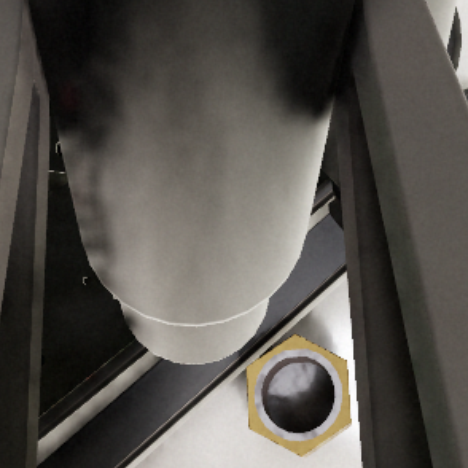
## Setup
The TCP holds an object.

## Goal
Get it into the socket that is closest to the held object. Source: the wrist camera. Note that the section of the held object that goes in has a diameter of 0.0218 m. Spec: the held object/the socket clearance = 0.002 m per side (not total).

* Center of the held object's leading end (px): (195, 290)
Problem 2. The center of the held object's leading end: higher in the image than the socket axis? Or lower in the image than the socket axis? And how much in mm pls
0.0 mm
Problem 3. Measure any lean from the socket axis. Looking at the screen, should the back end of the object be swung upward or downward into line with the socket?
downward
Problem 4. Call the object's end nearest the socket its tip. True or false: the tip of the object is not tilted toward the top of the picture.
True
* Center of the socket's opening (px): (298, 394)
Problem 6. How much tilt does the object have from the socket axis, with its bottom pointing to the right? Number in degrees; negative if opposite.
-6
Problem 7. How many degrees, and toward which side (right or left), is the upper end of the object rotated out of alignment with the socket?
6° to the right
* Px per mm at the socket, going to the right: 2.8
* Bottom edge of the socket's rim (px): (298, 433)
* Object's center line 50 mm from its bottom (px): (194, 165)
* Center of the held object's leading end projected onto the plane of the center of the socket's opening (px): (292, 394)
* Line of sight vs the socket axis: 4°
